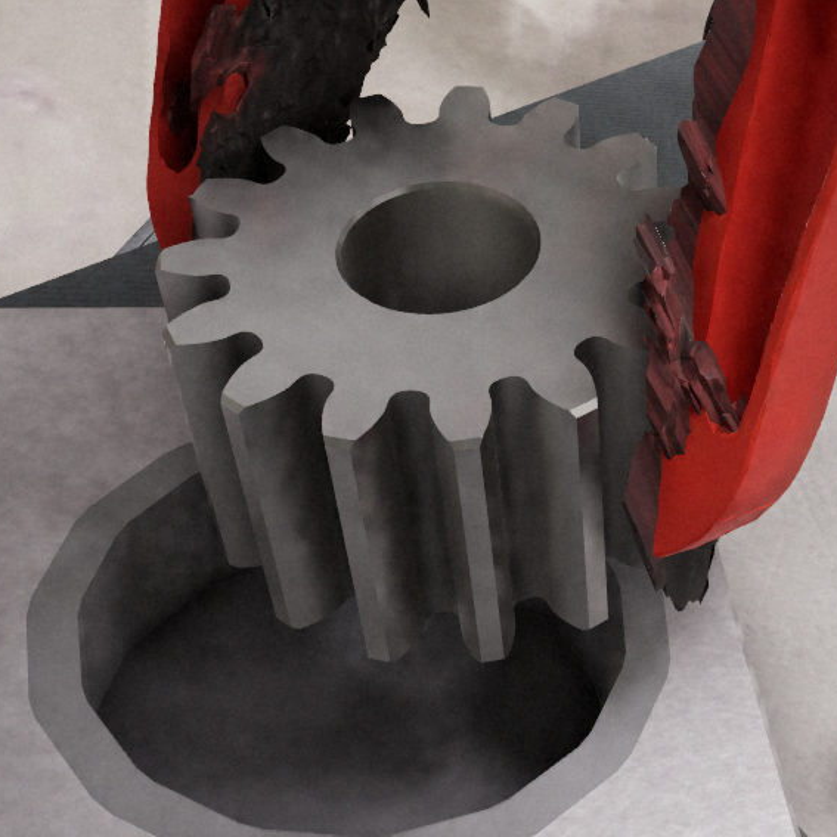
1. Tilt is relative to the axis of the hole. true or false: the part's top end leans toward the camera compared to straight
true
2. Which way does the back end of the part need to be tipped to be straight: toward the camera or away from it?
The back end needs to be tipped away from the camera.
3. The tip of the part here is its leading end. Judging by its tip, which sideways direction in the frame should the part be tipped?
Left
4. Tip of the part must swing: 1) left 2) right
1
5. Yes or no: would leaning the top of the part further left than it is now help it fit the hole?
no
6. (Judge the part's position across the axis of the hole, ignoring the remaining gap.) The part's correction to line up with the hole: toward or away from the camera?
Toward
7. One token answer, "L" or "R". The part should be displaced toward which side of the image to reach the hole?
L
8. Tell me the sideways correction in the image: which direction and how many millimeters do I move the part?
Left, 7.7 mm
